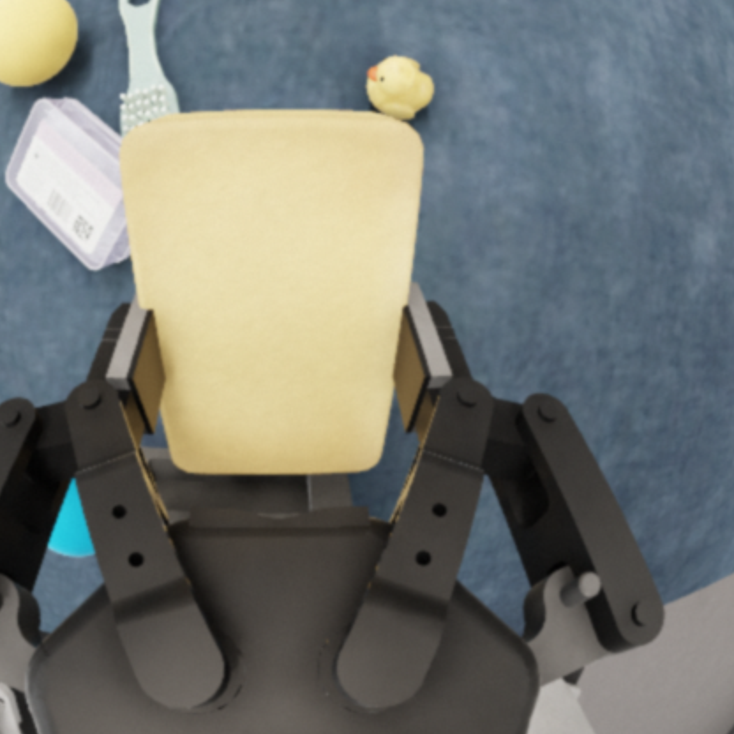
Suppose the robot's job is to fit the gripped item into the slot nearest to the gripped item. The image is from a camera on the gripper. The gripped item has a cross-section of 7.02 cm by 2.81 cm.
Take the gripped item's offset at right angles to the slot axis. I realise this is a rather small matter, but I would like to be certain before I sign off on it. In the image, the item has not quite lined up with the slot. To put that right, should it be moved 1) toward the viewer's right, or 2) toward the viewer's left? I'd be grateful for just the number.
2
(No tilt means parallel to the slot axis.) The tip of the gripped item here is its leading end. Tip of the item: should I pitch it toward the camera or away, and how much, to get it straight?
Toward, 3°
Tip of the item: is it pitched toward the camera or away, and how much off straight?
Away, 3°
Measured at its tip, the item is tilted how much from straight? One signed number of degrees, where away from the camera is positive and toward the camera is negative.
+3°
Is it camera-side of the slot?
Yes.
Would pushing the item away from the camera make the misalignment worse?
No
